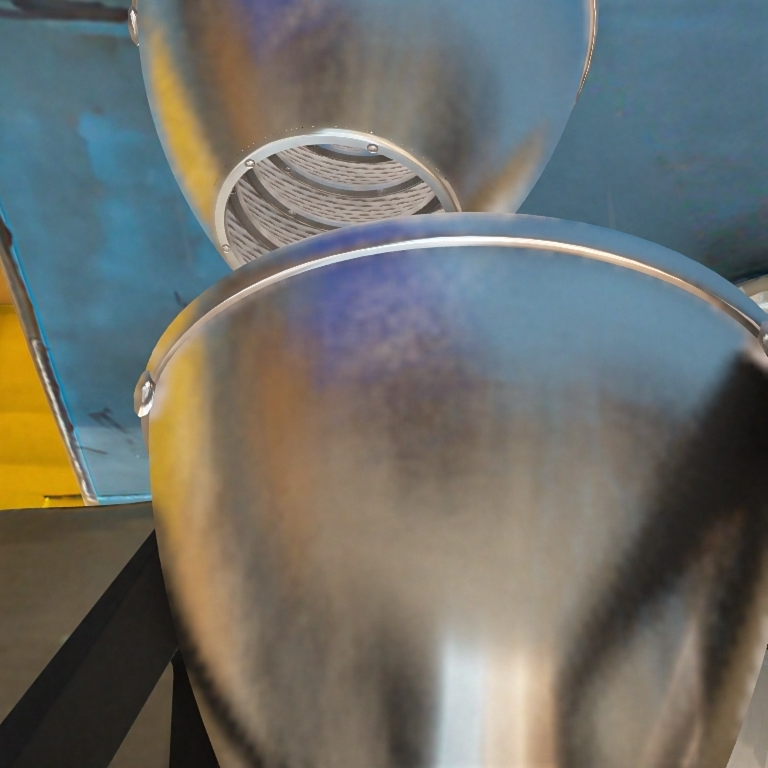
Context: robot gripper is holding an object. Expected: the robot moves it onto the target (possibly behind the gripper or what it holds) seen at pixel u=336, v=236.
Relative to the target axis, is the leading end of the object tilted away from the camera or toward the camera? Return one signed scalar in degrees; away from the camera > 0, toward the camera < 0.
0
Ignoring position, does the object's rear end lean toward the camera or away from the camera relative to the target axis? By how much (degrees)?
0°
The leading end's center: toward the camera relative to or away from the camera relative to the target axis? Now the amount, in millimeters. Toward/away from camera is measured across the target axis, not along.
5 mm away
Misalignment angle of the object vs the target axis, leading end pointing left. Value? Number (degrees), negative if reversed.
1
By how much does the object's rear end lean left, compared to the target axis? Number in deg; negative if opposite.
-1
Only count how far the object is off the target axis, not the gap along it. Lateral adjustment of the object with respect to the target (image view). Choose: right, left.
Left
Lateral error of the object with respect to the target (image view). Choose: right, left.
Right
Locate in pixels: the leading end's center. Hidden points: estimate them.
(462, 447)
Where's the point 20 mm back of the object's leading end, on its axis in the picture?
(463, 616)
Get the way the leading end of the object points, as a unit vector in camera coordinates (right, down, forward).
[0.05, -0.80, 0.60]
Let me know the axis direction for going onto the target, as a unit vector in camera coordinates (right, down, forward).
[0.06, -0.79, 0.61]
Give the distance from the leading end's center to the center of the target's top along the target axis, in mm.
27
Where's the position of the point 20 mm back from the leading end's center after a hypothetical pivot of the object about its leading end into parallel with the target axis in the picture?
(460, 615)
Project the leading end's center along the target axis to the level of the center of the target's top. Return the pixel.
(465, 274)
